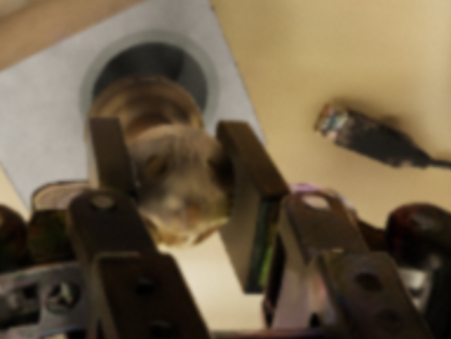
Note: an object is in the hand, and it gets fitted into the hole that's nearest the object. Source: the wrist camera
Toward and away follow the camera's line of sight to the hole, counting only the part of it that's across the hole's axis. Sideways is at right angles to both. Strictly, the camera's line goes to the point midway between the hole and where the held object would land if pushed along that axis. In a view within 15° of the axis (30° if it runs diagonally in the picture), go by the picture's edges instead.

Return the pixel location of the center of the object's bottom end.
(143, 132)

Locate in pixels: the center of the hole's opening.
(150, 98)

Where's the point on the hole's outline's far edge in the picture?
(170, 146)

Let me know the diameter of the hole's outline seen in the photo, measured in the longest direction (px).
118 px

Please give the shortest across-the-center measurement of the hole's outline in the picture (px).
106 px

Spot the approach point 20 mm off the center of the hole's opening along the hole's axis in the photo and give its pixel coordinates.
(165, 131)

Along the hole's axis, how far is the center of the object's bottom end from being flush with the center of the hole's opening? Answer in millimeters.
8.6 mm

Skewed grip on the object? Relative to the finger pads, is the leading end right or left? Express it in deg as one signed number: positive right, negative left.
0

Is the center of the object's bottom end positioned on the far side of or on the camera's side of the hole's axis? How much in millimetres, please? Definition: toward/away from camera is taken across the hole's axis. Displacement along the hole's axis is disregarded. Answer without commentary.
far side, 4.0 mm

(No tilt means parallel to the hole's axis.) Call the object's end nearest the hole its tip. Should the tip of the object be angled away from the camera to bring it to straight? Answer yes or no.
no

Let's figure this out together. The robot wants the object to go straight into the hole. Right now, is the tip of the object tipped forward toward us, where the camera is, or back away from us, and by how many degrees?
Back away from us, 12 degrees.

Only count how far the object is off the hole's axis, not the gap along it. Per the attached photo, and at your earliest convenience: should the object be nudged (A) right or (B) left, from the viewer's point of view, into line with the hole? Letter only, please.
A

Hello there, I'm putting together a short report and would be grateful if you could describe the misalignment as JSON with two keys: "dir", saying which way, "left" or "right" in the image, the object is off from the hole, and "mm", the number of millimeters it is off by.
{"dir": "left", "mm": 5.3}
